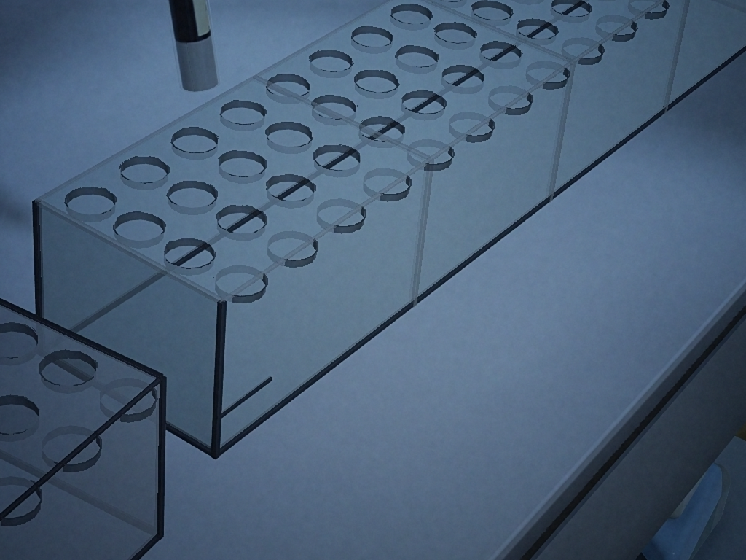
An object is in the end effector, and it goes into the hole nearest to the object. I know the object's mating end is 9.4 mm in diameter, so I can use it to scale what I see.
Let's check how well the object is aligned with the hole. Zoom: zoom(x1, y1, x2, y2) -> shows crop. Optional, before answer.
zoom(60, 0, 360, 300)
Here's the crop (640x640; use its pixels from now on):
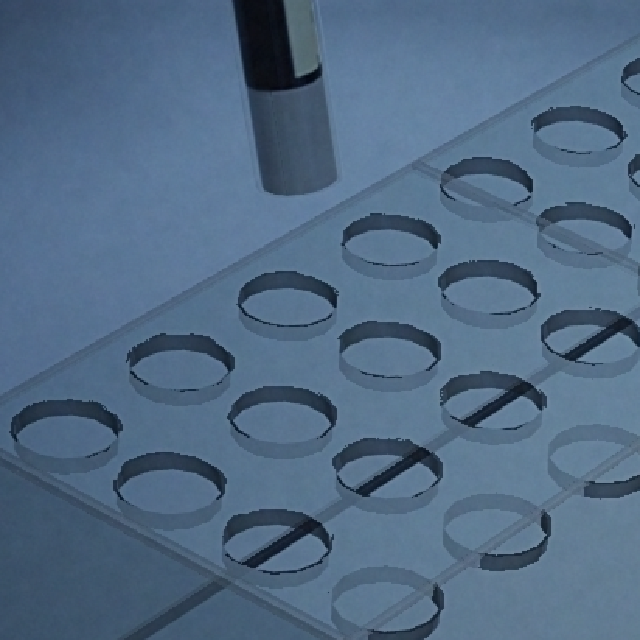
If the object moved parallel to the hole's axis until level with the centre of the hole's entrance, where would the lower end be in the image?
[294, 437]
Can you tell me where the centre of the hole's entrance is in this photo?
[282, 415]
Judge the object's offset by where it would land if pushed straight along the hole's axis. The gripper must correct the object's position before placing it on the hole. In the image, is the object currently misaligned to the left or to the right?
To the right
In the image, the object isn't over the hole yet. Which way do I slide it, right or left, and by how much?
Left, 1.4 mm
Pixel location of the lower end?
[299, 180]
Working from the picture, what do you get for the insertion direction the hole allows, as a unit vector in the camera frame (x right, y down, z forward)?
[-0.07, 0.80, 0.60]
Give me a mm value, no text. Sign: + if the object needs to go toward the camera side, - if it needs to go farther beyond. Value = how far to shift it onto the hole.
-4.4
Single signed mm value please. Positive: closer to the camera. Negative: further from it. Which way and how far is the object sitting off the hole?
4.4
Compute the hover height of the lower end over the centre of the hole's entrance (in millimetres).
33.6 mm
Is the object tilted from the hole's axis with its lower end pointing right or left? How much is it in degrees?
Right, 9 degrees
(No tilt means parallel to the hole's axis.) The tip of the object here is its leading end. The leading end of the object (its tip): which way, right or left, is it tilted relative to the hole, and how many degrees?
Right, 9°
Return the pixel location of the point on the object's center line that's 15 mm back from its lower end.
[279, 48]
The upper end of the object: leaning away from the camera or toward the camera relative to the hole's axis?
Away
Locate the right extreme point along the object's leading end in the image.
[344, 174]
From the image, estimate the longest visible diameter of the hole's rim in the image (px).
103 px
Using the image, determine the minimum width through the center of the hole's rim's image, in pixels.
58 px
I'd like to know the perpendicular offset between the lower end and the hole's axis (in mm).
4.6 mm
